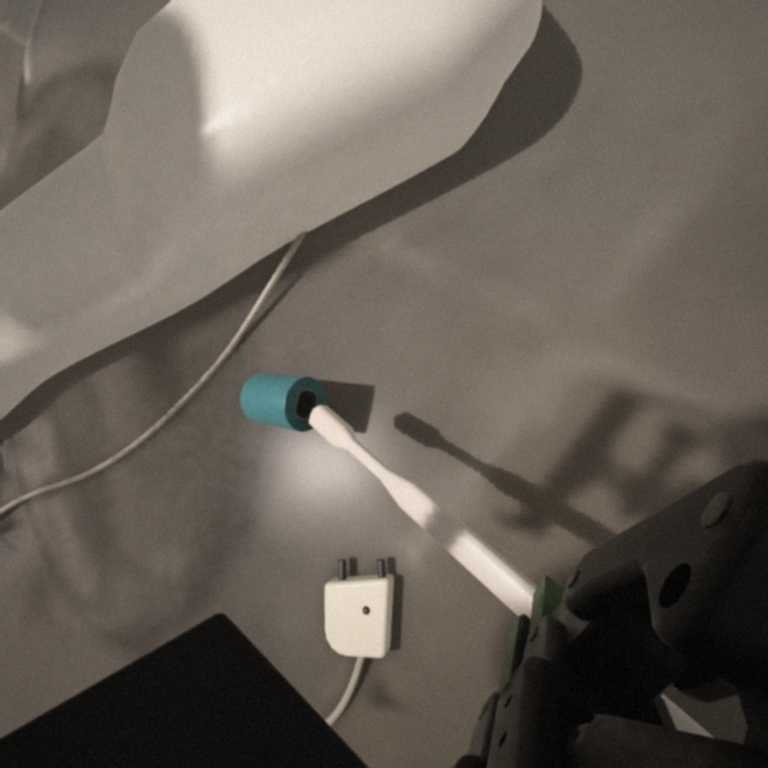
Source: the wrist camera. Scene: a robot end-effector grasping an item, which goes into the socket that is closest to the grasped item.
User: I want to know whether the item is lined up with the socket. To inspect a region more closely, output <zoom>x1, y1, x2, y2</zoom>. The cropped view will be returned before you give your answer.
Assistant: <zoom>280, 330, 420, 470</zoom>
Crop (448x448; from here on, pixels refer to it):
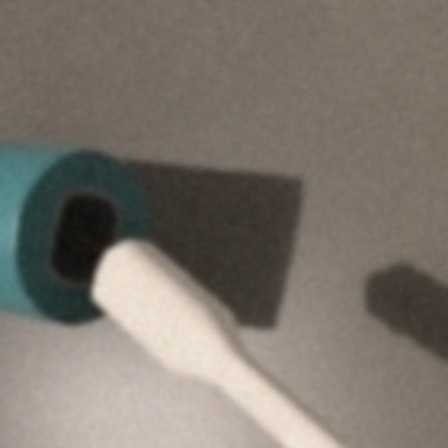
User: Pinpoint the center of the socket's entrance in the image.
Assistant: (85, 238)
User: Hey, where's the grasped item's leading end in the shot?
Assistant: (110, 260)
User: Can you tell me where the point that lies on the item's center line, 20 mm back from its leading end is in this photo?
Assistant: (184, 326)
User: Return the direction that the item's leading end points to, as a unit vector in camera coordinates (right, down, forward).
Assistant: [-0.66, -0.46, 0.59]
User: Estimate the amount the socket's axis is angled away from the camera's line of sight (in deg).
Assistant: 42
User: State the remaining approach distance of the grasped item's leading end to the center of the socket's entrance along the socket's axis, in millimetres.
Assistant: 15.4 mm
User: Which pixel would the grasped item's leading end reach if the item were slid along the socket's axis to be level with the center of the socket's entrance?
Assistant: (48, 250)
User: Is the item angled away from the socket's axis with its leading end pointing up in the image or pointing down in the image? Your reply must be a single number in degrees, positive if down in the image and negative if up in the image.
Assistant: -24
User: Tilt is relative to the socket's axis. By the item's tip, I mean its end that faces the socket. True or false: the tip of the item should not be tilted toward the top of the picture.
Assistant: True
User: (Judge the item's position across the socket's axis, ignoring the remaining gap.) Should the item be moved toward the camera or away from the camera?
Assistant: away from the camera
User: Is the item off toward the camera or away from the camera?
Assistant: toward the camera
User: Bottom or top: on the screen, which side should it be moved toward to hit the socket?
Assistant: top
